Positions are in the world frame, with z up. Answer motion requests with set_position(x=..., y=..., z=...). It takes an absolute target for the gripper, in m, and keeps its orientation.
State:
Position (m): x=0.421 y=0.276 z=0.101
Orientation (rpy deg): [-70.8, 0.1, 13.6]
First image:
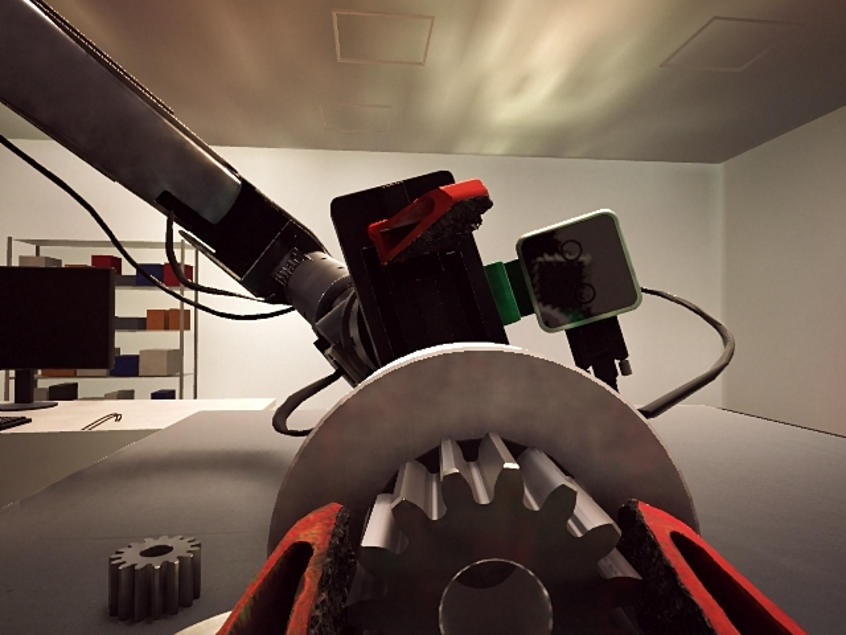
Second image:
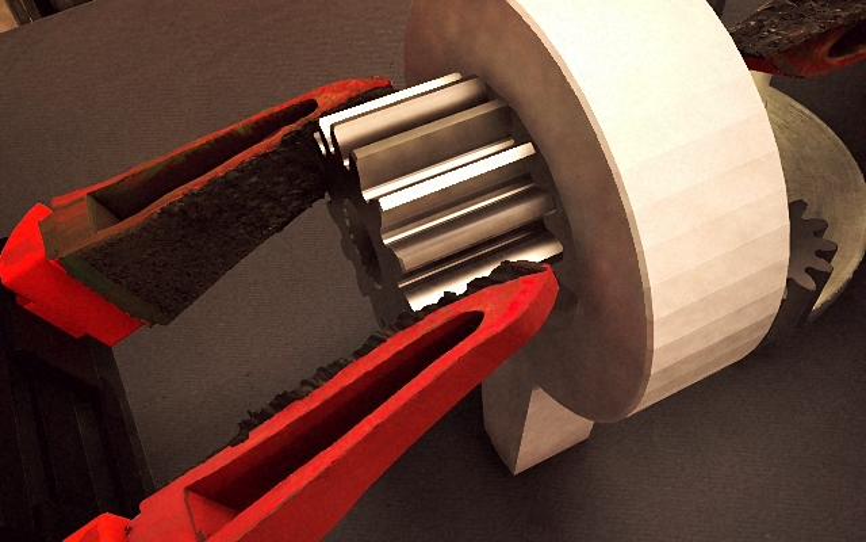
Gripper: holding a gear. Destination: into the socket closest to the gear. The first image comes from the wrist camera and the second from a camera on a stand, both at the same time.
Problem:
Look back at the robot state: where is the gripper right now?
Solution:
x=0.421 y=0.276 z=0.101
